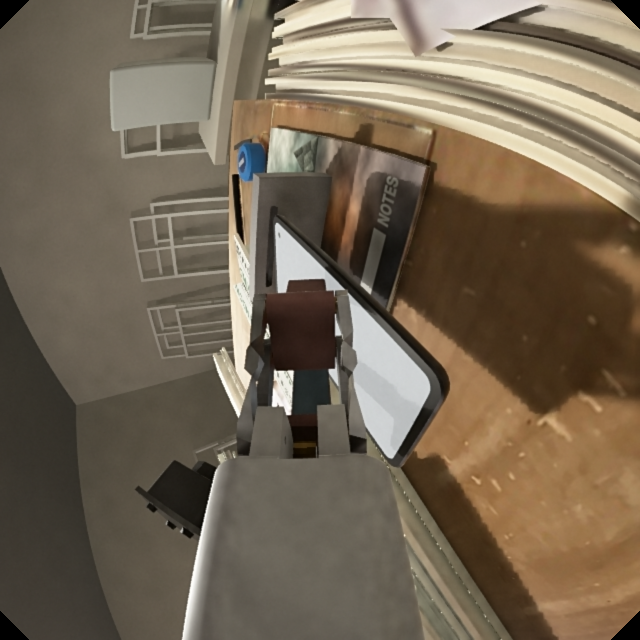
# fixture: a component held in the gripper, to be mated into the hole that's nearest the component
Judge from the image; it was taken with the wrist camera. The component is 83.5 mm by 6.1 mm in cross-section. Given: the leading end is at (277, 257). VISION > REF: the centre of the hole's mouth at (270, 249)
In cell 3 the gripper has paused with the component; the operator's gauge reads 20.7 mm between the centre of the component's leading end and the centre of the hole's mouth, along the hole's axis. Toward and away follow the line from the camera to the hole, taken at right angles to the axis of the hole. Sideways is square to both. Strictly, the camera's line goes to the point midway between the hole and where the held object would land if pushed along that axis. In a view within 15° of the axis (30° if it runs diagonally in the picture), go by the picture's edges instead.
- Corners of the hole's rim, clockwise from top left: (270, 206), (278, 205), (271, 286), (265, 287)
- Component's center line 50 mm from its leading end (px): (301, 286)
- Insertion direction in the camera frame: [-0.49, -0.62, 0.62]
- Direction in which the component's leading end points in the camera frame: [-0.45, -0.59, 0.67]
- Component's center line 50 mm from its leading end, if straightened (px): (303, 289)
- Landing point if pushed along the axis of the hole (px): (268, 246)

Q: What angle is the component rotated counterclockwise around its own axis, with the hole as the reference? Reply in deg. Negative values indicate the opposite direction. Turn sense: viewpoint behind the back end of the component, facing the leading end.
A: 5

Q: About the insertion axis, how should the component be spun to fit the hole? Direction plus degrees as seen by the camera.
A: CW 5°

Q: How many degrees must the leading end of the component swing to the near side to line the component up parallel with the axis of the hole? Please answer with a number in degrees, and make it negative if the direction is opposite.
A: 4

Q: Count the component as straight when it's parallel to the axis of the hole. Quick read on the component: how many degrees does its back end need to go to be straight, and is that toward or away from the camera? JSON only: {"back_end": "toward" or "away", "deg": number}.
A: {"back_end": "away", "deg": 4}

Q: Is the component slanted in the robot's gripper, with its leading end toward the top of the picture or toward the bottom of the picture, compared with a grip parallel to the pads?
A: Up

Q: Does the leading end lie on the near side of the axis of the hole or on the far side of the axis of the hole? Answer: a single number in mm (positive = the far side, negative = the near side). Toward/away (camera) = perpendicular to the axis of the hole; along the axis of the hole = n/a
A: -3.9

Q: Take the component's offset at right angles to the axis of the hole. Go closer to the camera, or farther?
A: Farther.
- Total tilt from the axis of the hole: 4°
